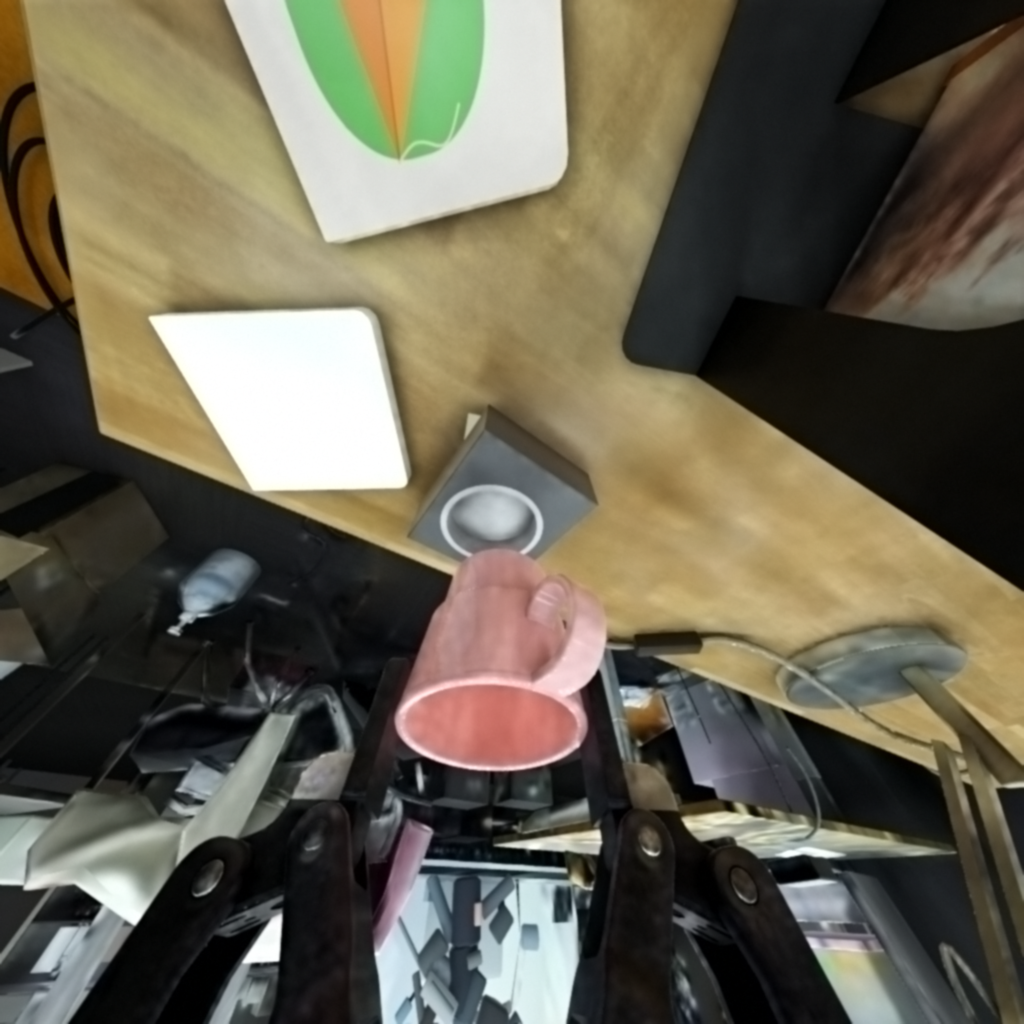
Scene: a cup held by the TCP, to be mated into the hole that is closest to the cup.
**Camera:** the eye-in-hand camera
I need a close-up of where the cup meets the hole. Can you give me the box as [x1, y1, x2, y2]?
[280, 380, 700, 800]
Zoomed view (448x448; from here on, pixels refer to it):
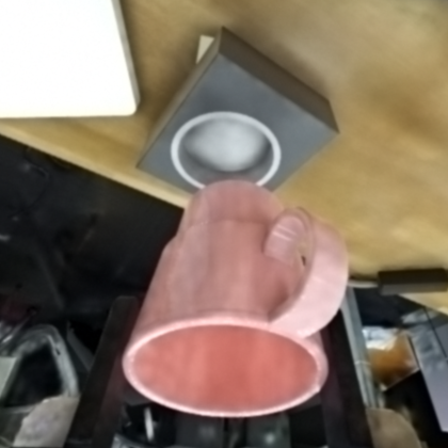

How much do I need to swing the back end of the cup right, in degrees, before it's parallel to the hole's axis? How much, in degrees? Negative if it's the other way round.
1

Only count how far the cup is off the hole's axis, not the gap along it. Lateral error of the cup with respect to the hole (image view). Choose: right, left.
Right

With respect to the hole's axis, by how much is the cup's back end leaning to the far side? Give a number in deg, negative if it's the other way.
-6

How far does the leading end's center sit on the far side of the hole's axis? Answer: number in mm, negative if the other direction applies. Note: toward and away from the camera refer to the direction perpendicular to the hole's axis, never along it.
6.5

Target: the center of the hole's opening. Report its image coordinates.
[225, 157]

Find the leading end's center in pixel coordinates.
[234, 217]

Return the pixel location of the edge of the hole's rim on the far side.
[224, 190]

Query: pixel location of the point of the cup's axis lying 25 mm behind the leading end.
[232, 263]

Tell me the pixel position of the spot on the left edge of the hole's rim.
[177, 153]

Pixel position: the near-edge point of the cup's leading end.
[238, 178]

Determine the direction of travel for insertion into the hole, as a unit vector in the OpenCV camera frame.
[0.01, -0.63, 0.78]

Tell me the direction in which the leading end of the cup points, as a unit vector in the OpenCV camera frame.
[0.01, -0.54, 0.84]

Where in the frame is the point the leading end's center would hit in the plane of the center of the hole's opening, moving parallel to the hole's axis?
[237, 166]
